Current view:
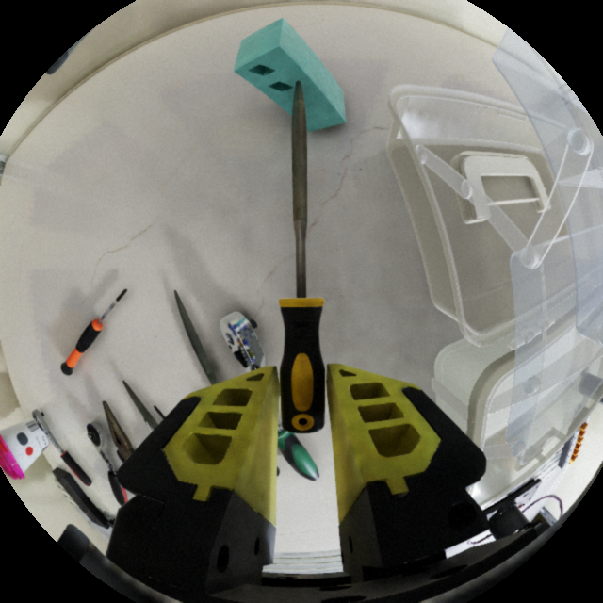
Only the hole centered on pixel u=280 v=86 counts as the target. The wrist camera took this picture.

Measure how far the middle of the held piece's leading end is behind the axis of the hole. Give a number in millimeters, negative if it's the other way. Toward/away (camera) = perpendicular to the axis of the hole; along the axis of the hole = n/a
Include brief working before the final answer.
Leading end at (298, 81), hole at (280, 86)
Gap along the axis ≈ 2.7 mm
Pushed straight in, it lands at (298, 78)
Its miss has a component of 8.7 px toward the viewer
Scale that way ≈ 1.15 px/mm
Offset = 8.7 / 1.15 = 7.6 mm
Answer: -7.6
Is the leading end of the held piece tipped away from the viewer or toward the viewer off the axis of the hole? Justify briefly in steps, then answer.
Leading end at (298, 81)
50 mm back along its center line: (299, 148)
If it were straight, that would be at (297, 152)
The difference has a component of 4.1 px toward the viewer
At about 1.07 px/mm, that's 4.1 / 1.07 = 3.8 mm
Its back end leans asin(3.8 / 50) = 4° that way, so its leading end points away from the viewer
Answer: away
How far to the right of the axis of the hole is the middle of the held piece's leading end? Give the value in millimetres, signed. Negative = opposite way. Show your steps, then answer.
Leading end at (298, 81), hole at (280, 86)
Gap along the axis ≈ 2.7 mm
Pushed straight in, it lands at (298, 78)
Its miss has a component of 17.2 px to the right
Scale that way ≈ 1.82 px/mm
Offset = 17.2 / 1.82 = 9.5 mm
Answer: 9.5
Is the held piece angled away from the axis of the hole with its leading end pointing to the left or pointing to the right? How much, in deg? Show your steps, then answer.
Leading end at (298, 81)
50 mm back along its center line: (299, 148)
If it were straight, that would be at (297, 152)
The difference has a component of 1.3 px to the right
At about 2.25 px/mm, that's 1.3 / 2.25 = 0.6 mm
Its back end leans asin(0.6 / 50) = 1° that way, so its leading end points to the left
Answer: left, 1 degree
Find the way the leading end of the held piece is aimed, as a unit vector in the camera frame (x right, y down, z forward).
[-0.01, -1.00, -0.03]
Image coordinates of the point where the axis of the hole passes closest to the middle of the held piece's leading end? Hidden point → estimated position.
(280, 89)
